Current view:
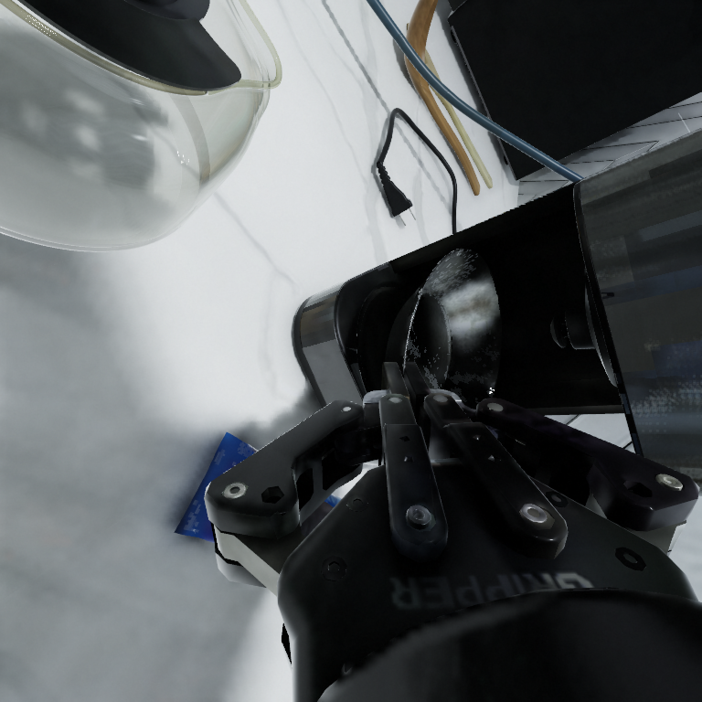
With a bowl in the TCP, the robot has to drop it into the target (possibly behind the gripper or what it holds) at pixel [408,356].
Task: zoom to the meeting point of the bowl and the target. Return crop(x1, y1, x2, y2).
crop(280, 200, 580, 500)
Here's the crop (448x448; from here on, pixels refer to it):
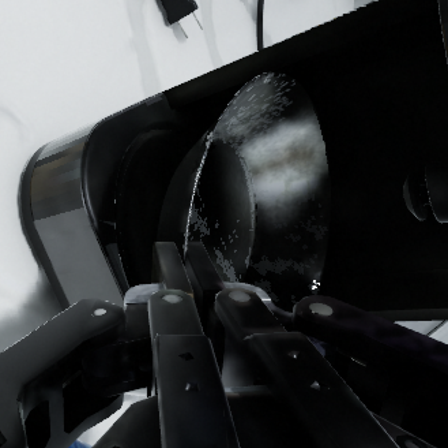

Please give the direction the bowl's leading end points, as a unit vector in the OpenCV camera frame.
[-0.73, -0.10, 0.68]

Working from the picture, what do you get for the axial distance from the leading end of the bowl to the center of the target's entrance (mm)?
23.4

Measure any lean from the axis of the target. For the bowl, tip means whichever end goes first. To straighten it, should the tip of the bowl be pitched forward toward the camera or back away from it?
The tip should be pitched forward toward the camera.

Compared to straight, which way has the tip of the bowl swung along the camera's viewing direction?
Away from the camera

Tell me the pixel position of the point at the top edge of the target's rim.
[170, 122]

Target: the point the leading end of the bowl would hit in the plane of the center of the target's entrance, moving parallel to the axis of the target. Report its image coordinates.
[169, 242]

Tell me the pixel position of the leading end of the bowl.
[211, 234]

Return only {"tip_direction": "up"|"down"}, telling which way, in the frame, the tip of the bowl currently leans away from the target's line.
{"tip_direction": "up"}

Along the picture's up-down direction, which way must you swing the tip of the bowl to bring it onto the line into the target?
Downward

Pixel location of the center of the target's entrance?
[191, 234]

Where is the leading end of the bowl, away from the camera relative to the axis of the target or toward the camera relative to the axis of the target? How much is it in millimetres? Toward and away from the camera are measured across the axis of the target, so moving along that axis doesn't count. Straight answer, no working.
20.3 mm toward

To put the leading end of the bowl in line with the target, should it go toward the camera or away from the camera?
away

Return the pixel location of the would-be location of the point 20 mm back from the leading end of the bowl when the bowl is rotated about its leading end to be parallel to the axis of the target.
[252, 227]
